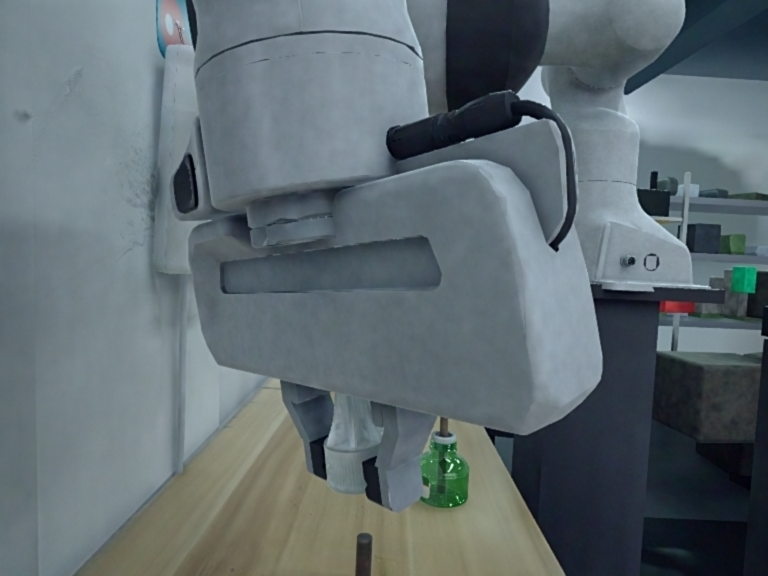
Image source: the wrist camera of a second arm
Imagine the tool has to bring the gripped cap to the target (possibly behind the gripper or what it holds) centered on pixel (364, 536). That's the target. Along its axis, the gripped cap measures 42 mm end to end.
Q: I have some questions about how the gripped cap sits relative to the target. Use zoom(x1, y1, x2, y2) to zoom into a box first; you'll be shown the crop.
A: zoom(250, 366, 460, 576)
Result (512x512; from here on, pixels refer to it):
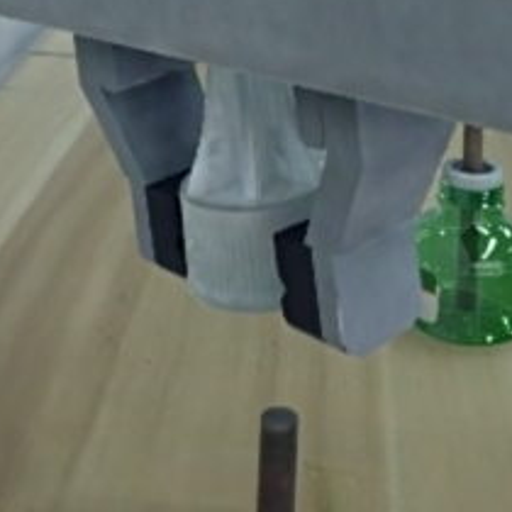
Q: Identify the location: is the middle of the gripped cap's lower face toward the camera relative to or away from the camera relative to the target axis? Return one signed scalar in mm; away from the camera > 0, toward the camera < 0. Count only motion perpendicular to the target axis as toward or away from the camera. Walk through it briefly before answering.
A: Bottom at x=271, y=273, target at x=280, y=415
Gap along the axis ≈ 27.5 mm
Pushed straight on, it lands at x=264, y=427
Its miss has a component of 12.4 px toward the camera
Scale that way ≈ 3.18 px/mm
Offset = 12.4 / 3.18 = 3.9 mm
=> -3.9
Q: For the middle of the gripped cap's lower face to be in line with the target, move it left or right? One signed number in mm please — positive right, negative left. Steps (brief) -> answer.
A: Bottom at x=271, y=273, target at x=280, y=415
Gap along the axis ≈ 27.5 mm
Pushed straight on, it lands at x=264, y=427
Its miss has a component of 14.8 px left
Scale that way ≈ 5.7 px/mm
Offset = 14.8 / 5.7 = 2.6 mm
=> 2.6
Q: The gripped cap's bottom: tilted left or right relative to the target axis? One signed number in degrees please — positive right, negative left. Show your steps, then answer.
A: Bottom at x=271, y=273
30 mm back along its center line: x=251, y=103
If it were straight, that would be at x=279, y=102
The difference has a component of 27.6 px left
At about 5.85 px/mm, that's 27.6 / 5.85 = 4.7 mm
Its back end leans asin(4.7 / 30) = 9° that way, so its bottom points right
=> 9
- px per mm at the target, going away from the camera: 3.1
